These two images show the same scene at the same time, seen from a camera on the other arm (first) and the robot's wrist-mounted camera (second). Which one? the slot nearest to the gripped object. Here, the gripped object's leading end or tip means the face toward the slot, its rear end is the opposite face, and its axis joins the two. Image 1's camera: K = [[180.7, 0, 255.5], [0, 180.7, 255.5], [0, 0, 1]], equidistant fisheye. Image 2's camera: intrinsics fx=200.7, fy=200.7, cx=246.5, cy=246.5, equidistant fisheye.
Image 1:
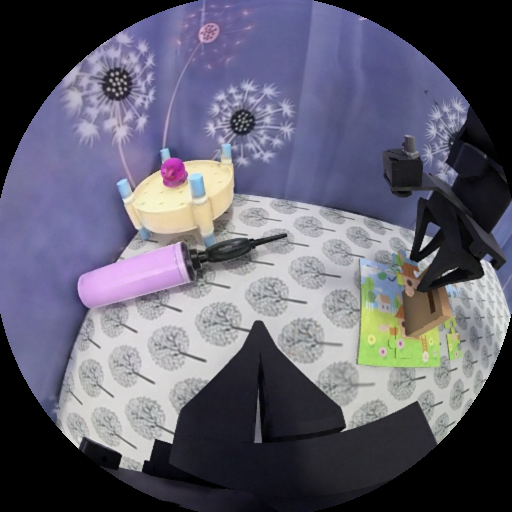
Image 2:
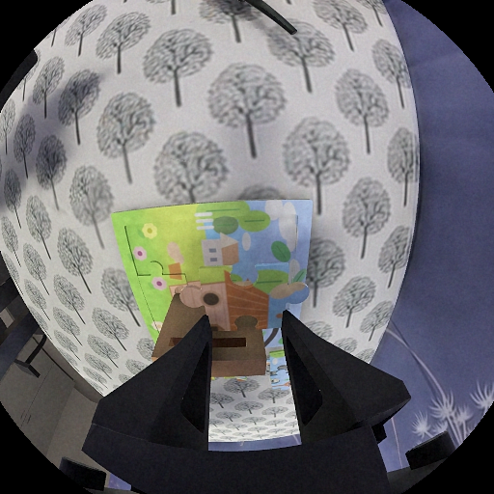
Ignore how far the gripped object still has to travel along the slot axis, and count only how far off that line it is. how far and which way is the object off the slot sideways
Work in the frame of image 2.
24.2 mm right

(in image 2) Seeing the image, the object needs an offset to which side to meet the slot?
The left

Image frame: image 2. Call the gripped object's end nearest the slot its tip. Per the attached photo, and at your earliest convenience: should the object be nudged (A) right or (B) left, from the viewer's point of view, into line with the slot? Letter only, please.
B
